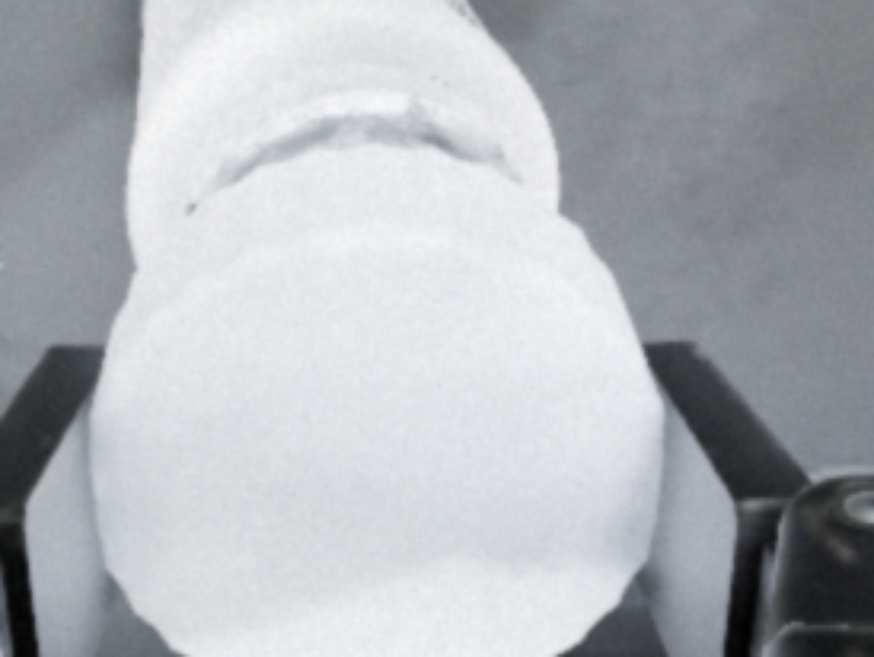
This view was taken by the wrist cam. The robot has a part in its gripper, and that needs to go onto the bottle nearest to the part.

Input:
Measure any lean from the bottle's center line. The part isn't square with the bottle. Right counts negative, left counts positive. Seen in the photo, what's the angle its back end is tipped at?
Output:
5°
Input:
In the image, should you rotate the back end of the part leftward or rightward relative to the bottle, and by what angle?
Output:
Rightward, 5°
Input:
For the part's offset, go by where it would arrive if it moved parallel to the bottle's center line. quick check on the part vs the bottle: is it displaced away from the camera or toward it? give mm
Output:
away from the camera, 1.4 mm
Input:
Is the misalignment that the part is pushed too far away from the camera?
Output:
Yes
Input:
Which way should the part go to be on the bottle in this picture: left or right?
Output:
right
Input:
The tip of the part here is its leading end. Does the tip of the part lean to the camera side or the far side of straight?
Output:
It leans to the far side, by 7°.
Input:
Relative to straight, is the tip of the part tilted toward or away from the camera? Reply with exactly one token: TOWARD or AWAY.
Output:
AWAY
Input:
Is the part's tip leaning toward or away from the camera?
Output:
It's leaning away from the camera.
